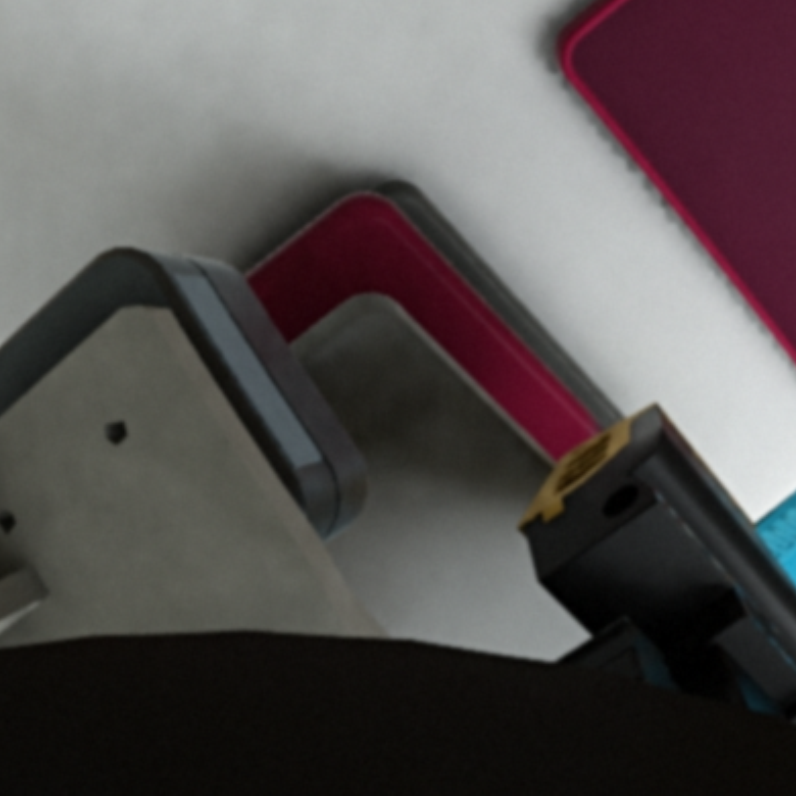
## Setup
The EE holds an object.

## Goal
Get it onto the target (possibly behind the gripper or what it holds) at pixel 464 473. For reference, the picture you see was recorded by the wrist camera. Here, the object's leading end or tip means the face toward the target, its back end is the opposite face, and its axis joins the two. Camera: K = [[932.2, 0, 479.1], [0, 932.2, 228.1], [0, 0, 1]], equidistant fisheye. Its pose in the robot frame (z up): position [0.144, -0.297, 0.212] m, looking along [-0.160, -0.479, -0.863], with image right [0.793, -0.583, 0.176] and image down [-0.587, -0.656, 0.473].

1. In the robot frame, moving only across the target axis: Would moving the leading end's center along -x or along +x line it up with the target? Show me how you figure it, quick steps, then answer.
Move right ≈ 7.9 mm, along [0.88, -0.48, 0.00]
Move farther from the camera ≈ 7.9 mm, along [-0.48, -0.88, 0.00]
x: 7.9 × 0.88 + 7.9 × -0.48 = 3.2 mm
Final answer: +x
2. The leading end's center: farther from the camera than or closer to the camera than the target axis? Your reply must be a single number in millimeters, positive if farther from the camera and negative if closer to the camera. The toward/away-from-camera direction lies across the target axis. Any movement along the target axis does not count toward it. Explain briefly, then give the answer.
Leading end at (450, 560), target at (464, 473)
Gap along the axis ≈ 34.8 mm
Pushed straight on, it lands at (429, 458)
Its miss has a component of 22.1 px closer to the camera
Scale that way ≈ 2.8 px/mm
Offset = 22.1 / 2.8 = 7.9 mm
Final answer: -7.9
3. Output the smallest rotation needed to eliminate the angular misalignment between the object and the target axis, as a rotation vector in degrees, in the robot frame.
[-2, -5, 0]
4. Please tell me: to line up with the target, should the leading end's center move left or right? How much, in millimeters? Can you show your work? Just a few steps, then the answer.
Leading end at (450, 560), target at (464, 473)
Gap along the axis ≈ 34.8 mm
Pushed straight on, it lands at (429, 458)
Its miss has a component of 30.7 px left
Scale that way ≈ 3.91 px/mm
Offset = 30.7 / 3.91 = 7.9 mm
Final answer: Right, 7.9 mm
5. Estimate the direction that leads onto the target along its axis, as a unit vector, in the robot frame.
[0.00, 0.00, -1.00]
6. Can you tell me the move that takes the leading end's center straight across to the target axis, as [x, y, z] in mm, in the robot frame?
[3.1, -10.7, 0.0]
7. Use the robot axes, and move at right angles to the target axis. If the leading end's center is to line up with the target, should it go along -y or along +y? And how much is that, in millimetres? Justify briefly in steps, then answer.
Move right ≈ 7.9 mm, along [0.88, -0.48, 0.00]
Move farther from the camera ≈ 7.9 mm, along [-0.48, -0.88, 0.00]
y: 7.9 × -0.48 + 7.9 × -0.88 = -10.7 mm
Final answer: -y, 10.7 mm
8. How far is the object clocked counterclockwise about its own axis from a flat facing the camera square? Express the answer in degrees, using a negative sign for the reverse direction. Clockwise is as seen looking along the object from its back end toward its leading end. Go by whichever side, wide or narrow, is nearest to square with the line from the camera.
24
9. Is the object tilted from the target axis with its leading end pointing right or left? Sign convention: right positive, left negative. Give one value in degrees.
-5
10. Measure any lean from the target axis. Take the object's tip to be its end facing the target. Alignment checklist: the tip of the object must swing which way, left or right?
right
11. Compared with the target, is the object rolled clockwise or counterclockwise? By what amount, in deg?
Clockwise, 1°
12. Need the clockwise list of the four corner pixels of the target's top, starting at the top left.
(153, 371), (375, 196), (702, 537), (523, 645)
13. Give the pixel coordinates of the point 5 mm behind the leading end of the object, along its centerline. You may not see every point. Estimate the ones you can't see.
(456, 575)
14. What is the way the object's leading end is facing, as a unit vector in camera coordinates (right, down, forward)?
[-0.26, -0.45, 0.85]
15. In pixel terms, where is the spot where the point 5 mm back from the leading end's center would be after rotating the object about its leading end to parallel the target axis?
(454, 576)
